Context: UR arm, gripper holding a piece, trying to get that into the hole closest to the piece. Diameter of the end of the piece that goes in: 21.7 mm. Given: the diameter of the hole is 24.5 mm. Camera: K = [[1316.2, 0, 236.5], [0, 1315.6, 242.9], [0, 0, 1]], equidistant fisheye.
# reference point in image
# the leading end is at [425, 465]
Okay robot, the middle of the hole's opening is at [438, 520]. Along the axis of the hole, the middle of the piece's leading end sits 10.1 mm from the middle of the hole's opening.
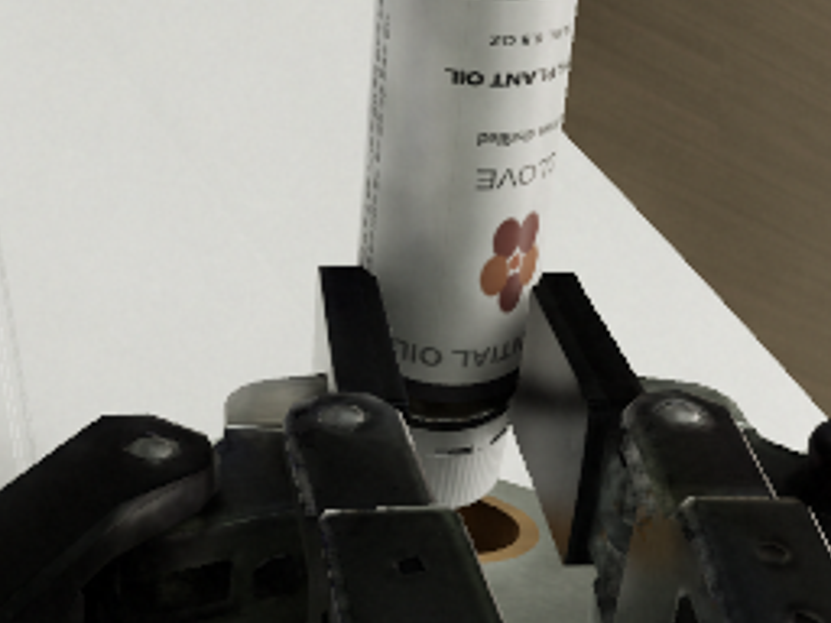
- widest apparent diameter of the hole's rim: 165 px
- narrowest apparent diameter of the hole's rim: 62 px
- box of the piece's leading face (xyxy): [350, 421, 499, 512]
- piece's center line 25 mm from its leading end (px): [443, 314]
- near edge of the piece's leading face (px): [418, 512]
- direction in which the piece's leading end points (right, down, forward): [-0.02, 0.88, 0.47]
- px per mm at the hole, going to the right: 6.8
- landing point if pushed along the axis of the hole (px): [415, 529]
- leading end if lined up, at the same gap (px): [447, 457]
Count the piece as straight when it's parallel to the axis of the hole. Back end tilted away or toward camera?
toward
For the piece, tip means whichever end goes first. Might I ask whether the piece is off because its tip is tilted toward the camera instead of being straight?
No
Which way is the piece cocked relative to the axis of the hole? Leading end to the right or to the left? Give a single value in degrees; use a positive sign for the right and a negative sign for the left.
0.6
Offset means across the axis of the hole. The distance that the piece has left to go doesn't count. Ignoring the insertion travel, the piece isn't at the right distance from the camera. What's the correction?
Move it farther from the camera.
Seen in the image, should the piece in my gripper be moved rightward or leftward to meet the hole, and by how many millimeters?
Rightward, 3 mm
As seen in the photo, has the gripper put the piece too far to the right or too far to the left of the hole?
It has put it too far to the left.
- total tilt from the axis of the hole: 17.5°
